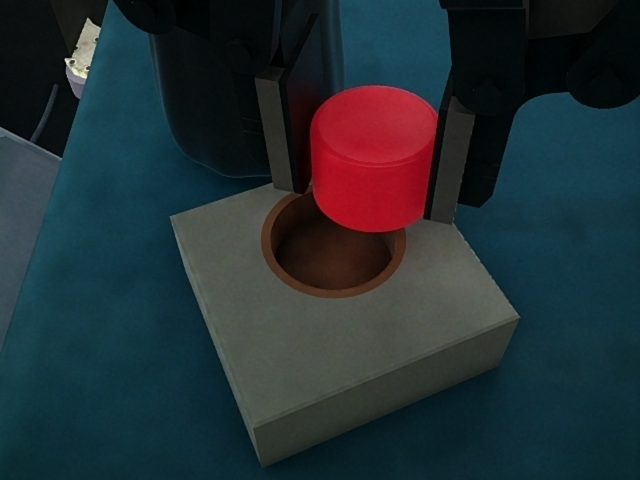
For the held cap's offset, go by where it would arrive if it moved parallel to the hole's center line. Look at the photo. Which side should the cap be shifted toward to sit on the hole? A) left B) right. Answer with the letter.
A
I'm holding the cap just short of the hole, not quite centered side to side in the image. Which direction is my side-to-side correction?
Leftward.
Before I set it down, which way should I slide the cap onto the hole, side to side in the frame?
Left
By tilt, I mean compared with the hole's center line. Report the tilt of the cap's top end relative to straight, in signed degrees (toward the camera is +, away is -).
-3.7°
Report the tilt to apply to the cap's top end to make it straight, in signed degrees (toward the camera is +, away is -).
+3.7°
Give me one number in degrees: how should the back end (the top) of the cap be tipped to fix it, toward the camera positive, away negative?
+3.7°
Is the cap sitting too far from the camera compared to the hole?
Yes
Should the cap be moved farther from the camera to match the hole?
No
